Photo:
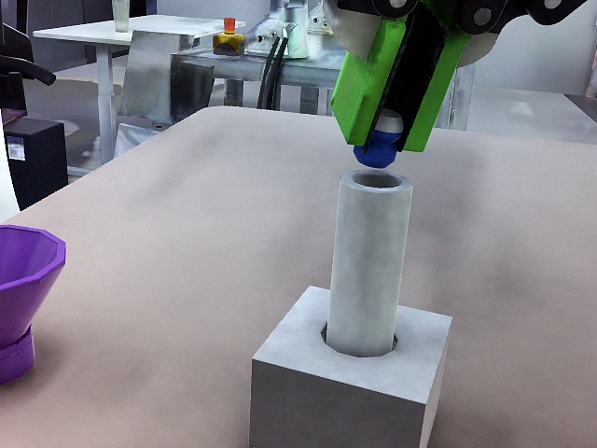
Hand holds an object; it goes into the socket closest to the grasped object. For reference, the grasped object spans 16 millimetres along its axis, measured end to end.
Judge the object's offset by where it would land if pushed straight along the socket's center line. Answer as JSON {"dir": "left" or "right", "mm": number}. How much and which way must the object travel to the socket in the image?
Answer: {"dir": "right", "mm": 2}
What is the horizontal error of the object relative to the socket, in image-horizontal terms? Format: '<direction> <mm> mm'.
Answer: left 2 mm
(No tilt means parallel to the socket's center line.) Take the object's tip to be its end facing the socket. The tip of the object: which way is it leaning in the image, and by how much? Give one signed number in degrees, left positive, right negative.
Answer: 9°
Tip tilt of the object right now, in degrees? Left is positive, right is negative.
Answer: +9°
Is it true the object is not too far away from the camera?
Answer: No
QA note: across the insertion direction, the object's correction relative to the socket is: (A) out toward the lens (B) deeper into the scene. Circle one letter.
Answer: A
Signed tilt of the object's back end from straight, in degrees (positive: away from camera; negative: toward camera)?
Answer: -2°
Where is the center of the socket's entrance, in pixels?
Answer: (376, 180)
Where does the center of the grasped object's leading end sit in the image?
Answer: (371, 162)
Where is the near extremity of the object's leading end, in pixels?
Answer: (370, 168)
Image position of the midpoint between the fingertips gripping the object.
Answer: (372, 124)
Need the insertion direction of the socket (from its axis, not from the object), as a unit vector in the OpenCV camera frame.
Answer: [-0.06, 0.93, 0.37]
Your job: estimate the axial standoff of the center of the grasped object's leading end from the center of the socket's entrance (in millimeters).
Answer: 4
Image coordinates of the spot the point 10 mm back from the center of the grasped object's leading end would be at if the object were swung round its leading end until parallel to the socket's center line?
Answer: (375, 130)
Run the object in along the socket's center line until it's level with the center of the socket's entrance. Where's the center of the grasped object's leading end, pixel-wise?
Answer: (370, 174)
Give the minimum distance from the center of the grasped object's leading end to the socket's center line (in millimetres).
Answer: 5
